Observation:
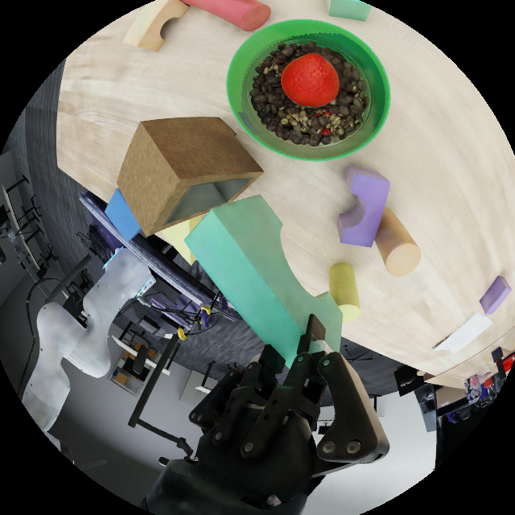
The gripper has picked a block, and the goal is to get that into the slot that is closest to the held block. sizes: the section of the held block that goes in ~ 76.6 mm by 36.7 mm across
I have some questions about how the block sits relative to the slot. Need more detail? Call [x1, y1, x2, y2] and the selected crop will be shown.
[130, 120, 360, 350]
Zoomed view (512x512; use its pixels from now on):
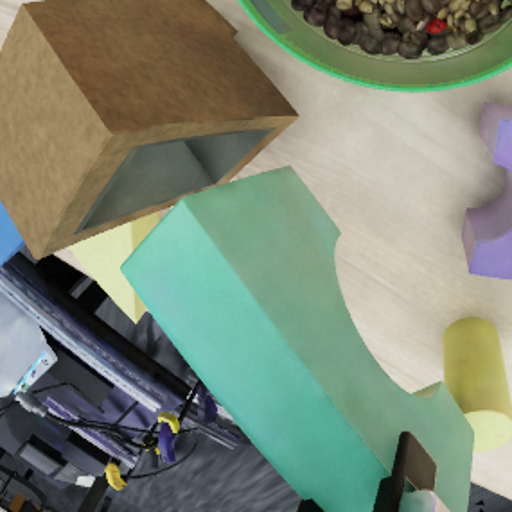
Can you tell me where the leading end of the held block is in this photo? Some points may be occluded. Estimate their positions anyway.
(214, 206)
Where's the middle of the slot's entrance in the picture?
(187, 170)
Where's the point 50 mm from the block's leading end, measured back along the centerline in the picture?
(296, 316)
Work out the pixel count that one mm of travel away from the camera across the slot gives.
0.8
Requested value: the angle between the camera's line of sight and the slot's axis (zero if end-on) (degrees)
73 deg
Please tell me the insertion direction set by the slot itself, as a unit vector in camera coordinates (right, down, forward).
[-0.59, -0.80, -0.09]
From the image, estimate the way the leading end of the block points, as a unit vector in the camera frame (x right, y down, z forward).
[-0.60, -0.80, -0.10]
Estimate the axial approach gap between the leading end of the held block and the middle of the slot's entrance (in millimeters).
16.4 mm
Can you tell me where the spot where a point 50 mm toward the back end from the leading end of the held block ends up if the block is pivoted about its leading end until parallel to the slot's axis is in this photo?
(296, 317)
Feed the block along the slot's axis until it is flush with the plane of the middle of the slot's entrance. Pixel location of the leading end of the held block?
(188, 172)
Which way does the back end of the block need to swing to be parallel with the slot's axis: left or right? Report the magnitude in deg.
0 deg
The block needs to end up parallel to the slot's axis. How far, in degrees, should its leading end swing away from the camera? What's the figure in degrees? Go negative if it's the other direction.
1
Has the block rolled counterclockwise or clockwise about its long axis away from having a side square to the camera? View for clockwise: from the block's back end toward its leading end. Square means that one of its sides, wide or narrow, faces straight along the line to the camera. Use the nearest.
counterclockwise
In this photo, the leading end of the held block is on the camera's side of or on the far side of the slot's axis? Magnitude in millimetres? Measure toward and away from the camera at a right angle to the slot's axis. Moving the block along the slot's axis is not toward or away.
Hard to tell from this view: probably between 3.0 mm to the camera's side and 7.0 mm to the far side. I'd look again from closer, or from another side.
